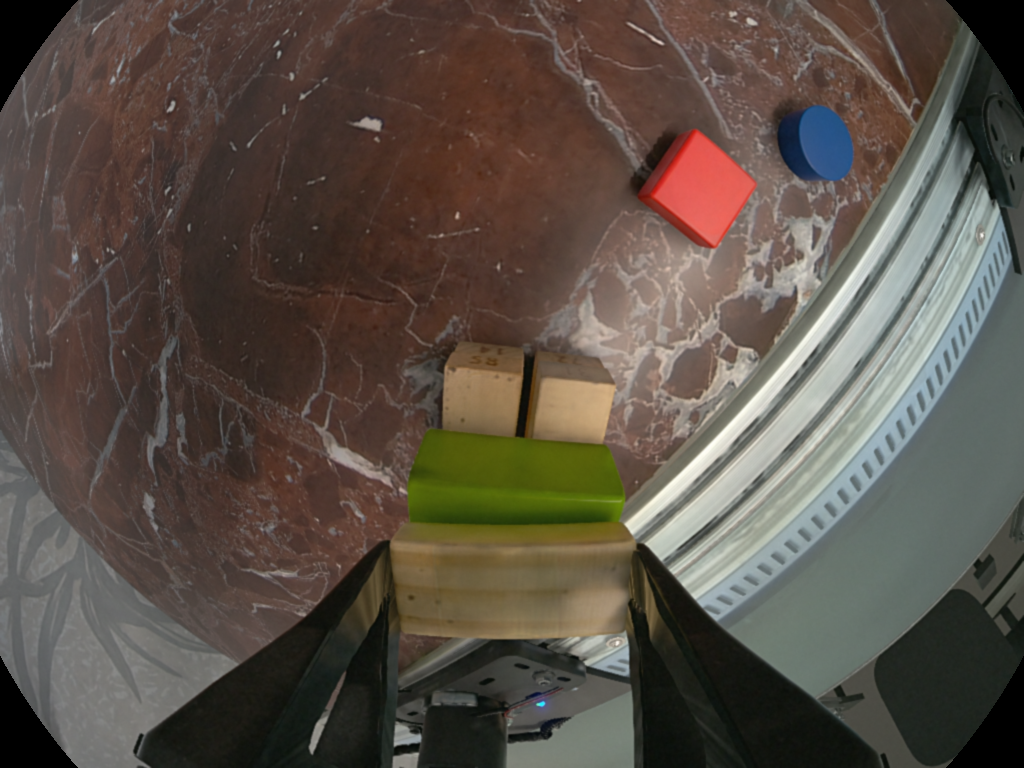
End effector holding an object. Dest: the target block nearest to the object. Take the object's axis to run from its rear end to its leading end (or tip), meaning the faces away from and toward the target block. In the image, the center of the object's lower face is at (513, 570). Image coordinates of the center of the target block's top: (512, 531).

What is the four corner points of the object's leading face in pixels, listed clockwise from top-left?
(403, 519), (624, 519), (616, 607), (412, 607)
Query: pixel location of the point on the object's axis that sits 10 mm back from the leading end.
(513, 588)
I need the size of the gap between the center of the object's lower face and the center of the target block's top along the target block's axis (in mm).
9.0 mm
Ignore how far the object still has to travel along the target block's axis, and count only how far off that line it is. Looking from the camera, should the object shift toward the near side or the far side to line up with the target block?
Near side
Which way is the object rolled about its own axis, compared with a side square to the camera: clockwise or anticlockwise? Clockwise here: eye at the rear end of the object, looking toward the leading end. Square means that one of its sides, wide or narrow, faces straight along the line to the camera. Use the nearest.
anticlockwise
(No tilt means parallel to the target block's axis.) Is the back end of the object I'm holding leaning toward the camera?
Yes.
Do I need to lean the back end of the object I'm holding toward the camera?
No.
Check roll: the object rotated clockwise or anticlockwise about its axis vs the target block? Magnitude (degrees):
anticlockwise, 6.5°
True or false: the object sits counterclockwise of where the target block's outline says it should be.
True.
